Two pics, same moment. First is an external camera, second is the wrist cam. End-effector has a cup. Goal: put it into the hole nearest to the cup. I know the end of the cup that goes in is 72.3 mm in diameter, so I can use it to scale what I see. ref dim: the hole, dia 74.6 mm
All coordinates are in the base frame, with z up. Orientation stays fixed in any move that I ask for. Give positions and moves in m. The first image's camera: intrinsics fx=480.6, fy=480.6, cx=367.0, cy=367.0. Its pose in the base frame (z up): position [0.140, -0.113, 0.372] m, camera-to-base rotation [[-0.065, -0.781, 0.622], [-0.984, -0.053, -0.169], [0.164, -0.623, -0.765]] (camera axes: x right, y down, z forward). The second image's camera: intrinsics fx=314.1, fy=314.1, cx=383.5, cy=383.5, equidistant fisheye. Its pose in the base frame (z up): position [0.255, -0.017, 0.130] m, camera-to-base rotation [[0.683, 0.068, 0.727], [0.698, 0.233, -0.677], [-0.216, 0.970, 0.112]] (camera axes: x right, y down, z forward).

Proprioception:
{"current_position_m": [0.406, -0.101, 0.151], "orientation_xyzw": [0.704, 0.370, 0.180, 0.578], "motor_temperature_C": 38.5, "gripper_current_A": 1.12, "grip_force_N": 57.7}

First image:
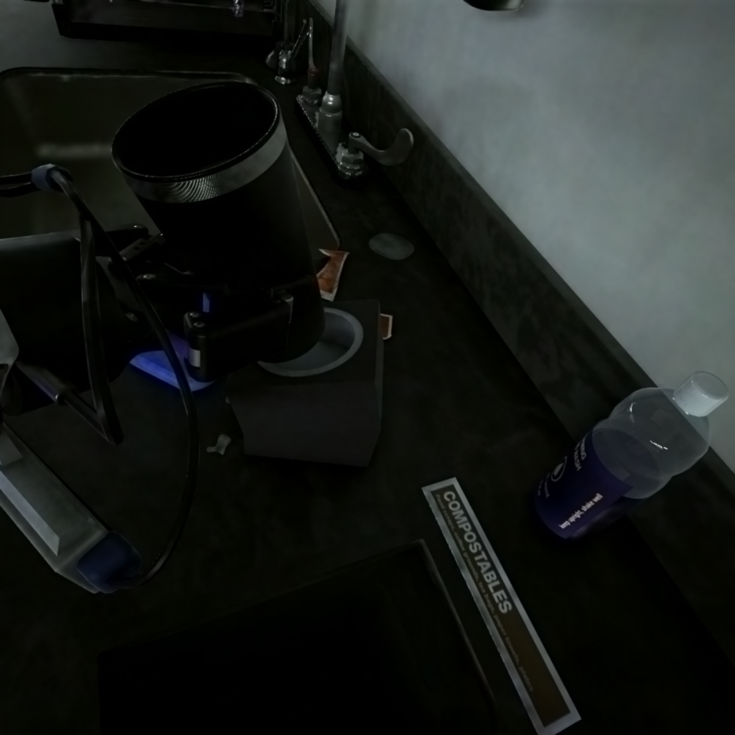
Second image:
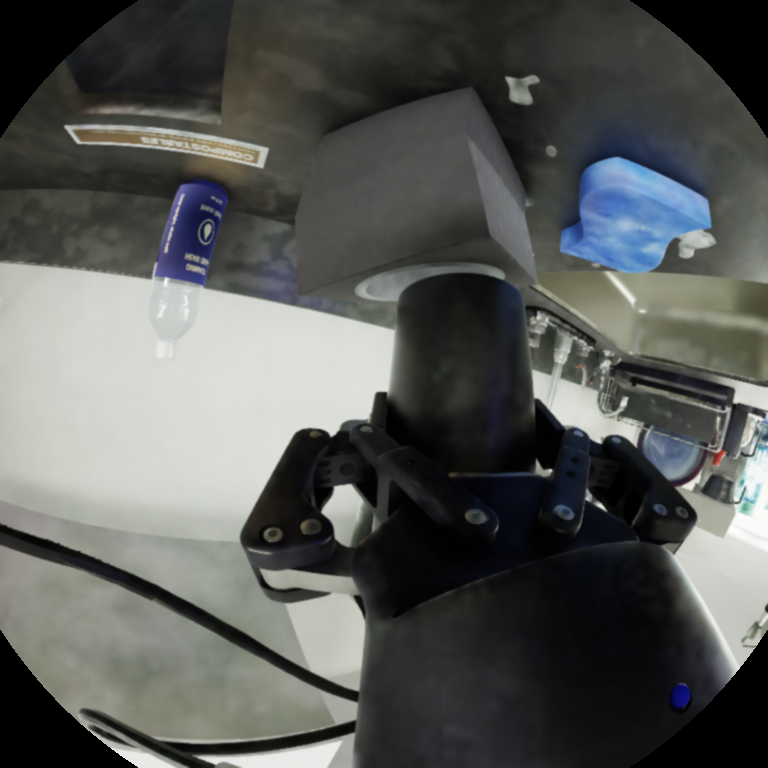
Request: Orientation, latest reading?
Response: [0.704, 0.370, 0.180, 0.578]

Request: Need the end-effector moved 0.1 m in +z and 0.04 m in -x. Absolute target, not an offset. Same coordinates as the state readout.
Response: [0.366, -0.101, 0.251]
